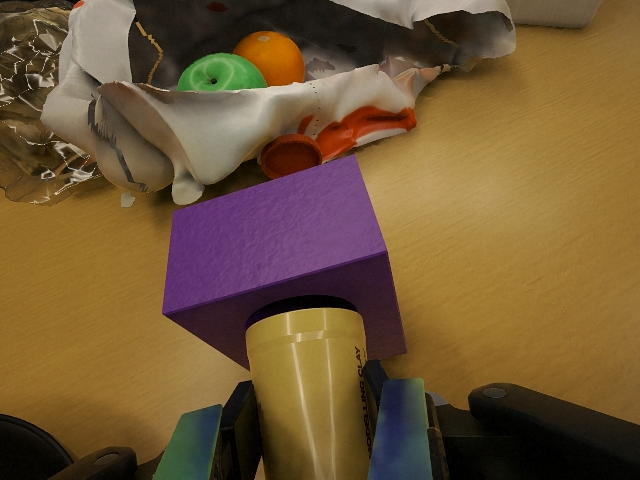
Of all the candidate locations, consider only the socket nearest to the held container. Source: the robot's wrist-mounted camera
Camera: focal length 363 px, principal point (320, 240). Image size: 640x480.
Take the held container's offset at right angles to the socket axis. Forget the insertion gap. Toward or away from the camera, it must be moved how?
Away from the camera
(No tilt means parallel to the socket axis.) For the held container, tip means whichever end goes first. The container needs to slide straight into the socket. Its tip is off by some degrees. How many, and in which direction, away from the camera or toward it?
8.3 degrees, toward the camera.
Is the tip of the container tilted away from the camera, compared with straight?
No
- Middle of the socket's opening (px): (302, 324)
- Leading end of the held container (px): (305, 328)
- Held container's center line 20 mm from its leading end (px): (312, 382)
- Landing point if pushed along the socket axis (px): (302, 312)
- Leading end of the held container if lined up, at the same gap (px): (305, 339)
